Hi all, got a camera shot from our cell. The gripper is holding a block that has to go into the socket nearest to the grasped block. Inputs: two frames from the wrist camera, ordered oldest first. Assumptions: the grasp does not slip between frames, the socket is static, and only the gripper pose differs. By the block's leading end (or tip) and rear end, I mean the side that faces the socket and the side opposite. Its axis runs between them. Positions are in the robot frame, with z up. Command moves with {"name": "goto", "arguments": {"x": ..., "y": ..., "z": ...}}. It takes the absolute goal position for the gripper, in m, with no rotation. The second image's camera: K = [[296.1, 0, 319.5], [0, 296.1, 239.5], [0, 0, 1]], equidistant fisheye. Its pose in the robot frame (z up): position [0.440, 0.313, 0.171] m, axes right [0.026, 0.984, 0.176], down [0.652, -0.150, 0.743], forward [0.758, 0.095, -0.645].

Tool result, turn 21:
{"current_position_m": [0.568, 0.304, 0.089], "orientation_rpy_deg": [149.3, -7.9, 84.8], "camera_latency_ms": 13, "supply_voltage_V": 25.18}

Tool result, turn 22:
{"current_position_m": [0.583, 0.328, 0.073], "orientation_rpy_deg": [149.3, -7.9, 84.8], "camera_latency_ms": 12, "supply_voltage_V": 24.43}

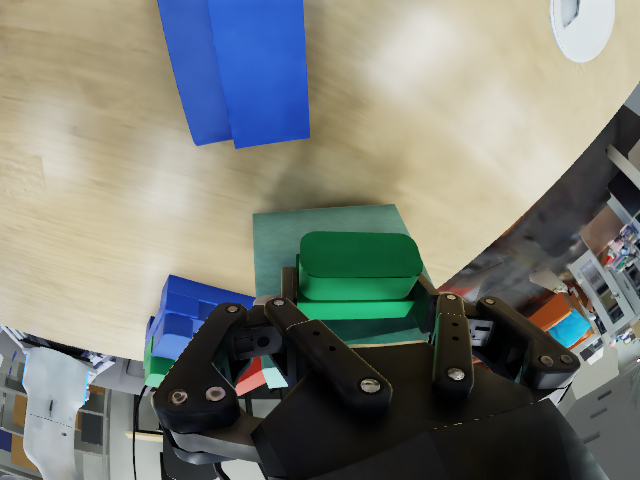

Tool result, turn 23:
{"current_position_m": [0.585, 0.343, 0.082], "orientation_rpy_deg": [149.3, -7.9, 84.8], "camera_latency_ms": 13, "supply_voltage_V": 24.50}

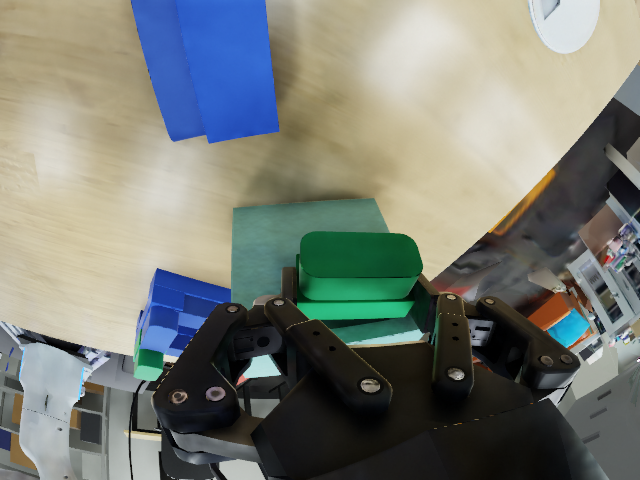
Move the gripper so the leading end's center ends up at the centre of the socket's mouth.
{"name": "goto", "arguments": {"x": 0.588, "y": 0.340, "z": 0.083}}
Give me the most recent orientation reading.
[149.3, -7.9, 84.8]
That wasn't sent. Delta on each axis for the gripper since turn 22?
[0.002, 0.015, 0.009]
